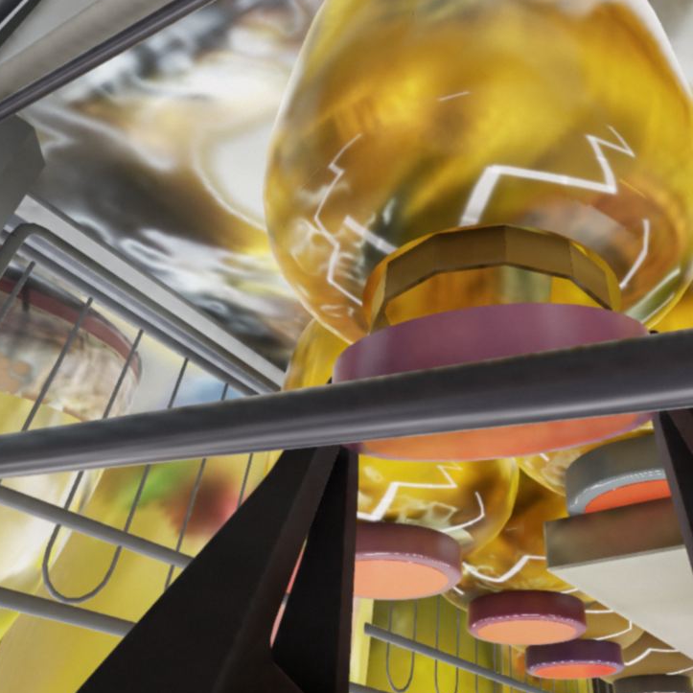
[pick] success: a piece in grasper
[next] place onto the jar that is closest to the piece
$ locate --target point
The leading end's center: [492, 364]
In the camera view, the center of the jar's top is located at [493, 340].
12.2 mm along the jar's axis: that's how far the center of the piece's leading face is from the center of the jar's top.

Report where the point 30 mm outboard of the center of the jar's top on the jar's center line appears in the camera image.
[497, 456]

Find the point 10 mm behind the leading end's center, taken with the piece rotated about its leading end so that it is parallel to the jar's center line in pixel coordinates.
[494, 404]

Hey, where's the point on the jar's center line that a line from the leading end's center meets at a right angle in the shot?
[494, 384]

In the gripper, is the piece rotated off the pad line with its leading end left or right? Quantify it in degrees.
0°

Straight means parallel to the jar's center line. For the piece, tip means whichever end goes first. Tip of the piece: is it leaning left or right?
Left.

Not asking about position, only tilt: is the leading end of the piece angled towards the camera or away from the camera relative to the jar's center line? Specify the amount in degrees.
14° towards

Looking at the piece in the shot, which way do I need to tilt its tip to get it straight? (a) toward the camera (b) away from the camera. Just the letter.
b

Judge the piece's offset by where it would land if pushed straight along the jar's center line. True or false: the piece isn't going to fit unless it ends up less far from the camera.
False

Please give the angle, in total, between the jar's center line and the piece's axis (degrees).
15
